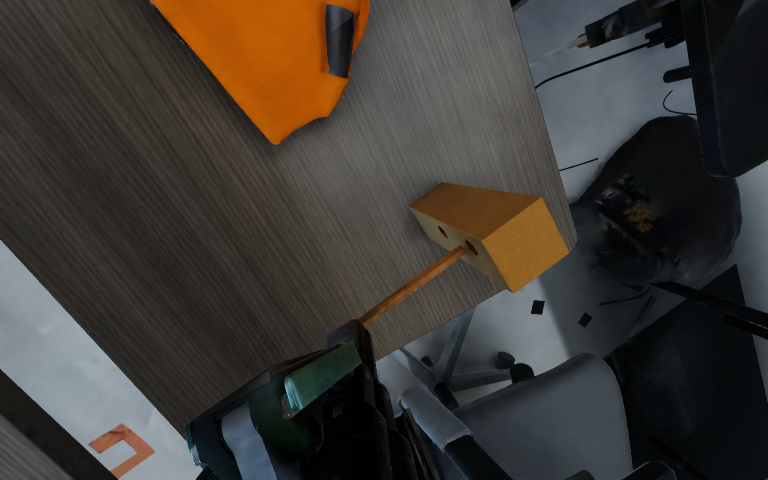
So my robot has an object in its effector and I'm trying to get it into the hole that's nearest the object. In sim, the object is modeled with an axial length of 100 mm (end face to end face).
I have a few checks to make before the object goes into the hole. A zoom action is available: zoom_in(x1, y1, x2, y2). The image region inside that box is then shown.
zoom_in(420, 200, 520, 300)
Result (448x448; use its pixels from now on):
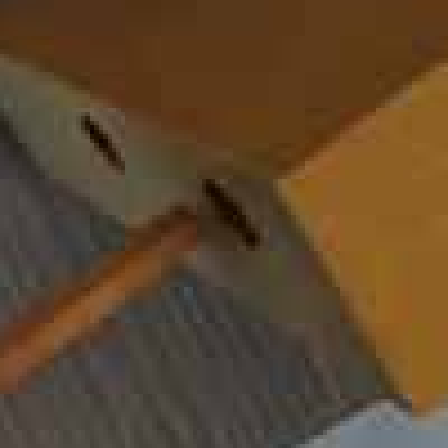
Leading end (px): (194, 219)
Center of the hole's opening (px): (230, 214)
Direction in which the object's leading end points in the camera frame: [0.81, -0.58, 0.08]
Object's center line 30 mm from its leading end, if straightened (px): (18, 348)
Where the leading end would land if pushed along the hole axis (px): (215, 204)
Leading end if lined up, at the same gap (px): (210, 229)
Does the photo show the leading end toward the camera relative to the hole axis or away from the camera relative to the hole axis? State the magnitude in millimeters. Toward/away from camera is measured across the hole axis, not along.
Hard to tell from this view: somewhere between 1 mm toward and 10 mm away. A closer look or another angle would help.
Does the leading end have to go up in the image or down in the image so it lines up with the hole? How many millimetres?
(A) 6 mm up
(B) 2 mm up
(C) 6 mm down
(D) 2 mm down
D
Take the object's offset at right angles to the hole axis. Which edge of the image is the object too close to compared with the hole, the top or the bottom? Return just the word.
top
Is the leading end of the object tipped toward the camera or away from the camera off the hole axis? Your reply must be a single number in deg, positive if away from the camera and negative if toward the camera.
3.4
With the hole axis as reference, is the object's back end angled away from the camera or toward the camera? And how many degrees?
Toward, 3.4°
